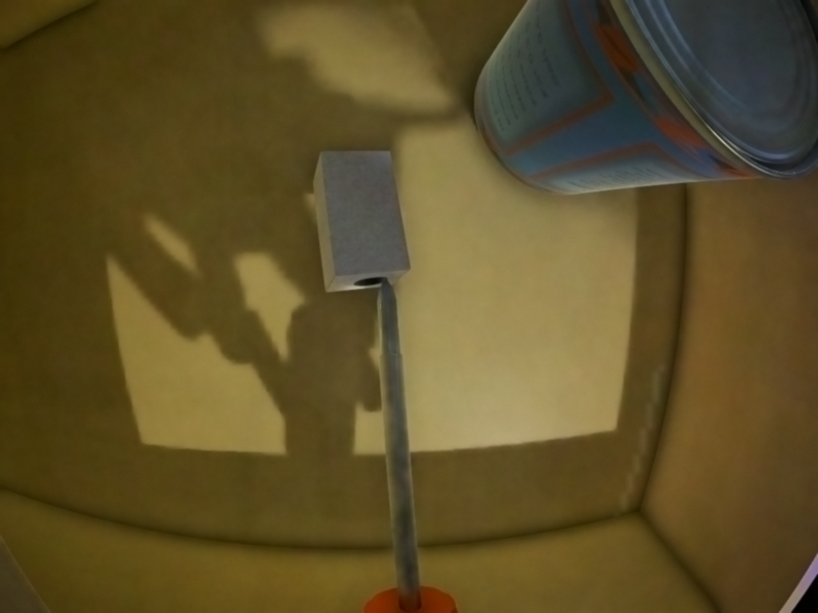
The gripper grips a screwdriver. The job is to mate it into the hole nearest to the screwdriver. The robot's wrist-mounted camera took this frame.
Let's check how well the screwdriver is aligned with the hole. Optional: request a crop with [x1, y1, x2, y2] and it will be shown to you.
[340, 240, 460, 360]
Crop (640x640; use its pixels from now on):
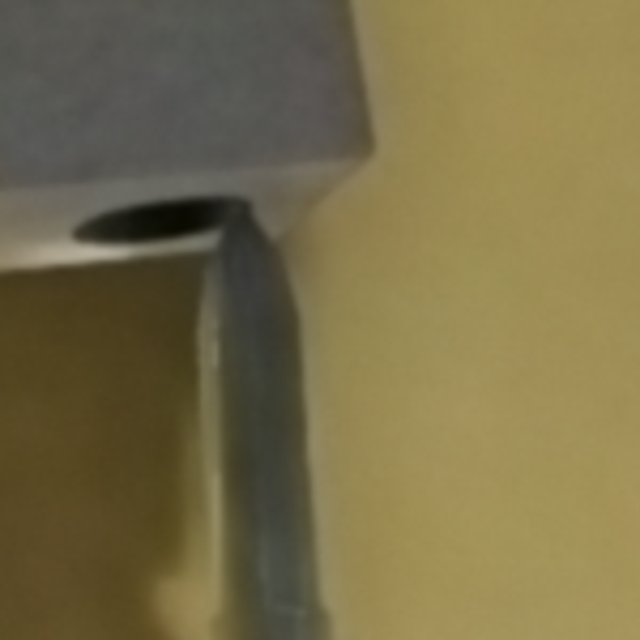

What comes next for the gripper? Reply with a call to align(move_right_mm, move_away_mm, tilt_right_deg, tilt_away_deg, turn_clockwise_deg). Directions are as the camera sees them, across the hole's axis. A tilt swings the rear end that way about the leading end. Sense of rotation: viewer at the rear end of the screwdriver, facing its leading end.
align(-4.2, -0.5, 5, 2, 0)

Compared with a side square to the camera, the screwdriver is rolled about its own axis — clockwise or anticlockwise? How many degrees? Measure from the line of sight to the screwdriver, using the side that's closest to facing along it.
clockwise, 18°
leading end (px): [241, 215]
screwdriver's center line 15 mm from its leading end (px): [259, 491]
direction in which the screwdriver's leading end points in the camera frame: [-0.07, -0.98, 0.17]
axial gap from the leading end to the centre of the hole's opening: 0.2 mm
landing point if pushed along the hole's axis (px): [240, 211]
